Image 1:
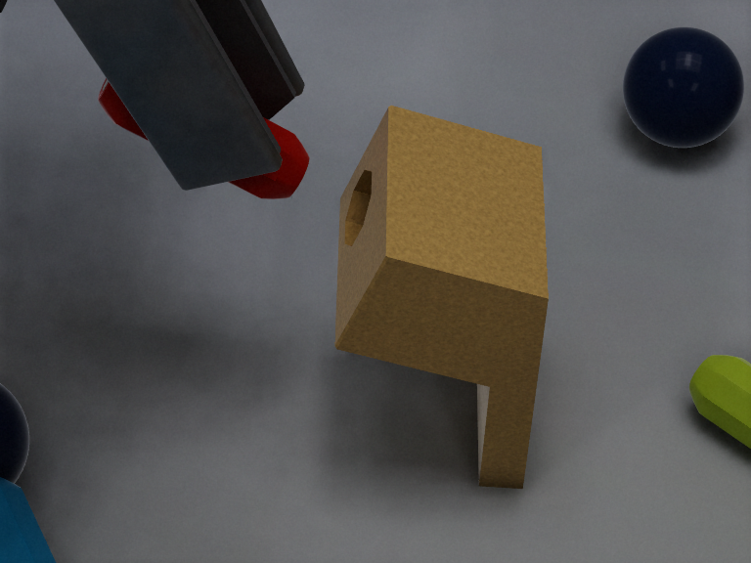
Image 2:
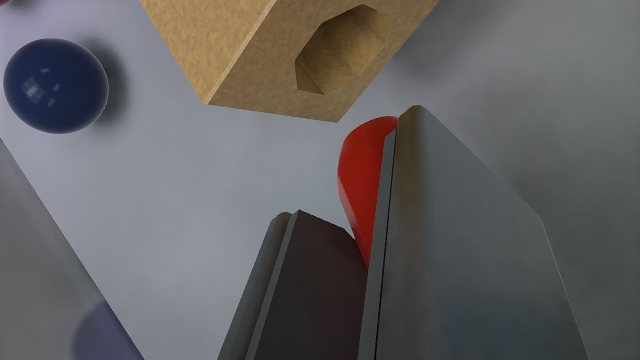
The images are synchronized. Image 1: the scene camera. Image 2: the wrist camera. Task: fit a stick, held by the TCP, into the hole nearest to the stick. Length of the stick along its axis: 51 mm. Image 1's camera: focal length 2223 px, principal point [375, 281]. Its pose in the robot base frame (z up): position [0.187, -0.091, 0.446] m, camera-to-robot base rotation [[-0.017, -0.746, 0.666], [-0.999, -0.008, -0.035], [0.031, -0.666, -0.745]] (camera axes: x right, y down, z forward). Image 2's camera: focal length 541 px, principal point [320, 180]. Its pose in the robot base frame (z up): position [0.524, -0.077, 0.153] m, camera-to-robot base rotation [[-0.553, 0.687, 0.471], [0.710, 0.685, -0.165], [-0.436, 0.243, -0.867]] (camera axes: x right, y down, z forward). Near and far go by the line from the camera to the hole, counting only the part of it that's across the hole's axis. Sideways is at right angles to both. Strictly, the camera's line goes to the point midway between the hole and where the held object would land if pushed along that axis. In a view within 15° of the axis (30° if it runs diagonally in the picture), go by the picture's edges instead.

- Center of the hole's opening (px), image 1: [358, 207]
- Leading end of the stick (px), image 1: [298, 177]
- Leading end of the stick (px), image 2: [373, 135]
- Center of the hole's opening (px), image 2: [342, 52]
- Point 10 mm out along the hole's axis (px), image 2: [374, 92]
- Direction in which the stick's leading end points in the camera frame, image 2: [-0.32, -0.84, 0.44]
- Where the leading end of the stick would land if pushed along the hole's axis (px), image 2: [326, 76]
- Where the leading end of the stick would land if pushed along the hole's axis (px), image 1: [357, 193]
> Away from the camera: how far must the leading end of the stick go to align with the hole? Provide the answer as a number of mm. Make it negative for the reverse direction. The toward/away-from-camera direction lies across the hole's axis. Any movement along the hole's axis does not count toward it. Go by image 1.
-4.0
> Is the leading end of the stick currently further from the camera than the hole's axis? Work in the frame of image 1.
Yes
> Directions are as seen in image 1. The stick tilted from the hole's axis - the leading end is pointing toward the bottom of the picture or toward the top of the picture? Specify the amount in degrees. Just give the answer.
12.4 degrees down
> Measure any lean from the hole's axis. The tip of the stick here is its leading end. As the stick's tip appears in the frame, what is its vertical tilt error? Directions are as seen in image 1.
Tip tilted down
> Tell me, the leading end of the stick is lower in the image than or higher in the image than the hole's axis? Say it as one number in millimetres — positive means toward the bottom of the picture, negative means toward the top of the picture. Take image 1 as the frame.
-3.3
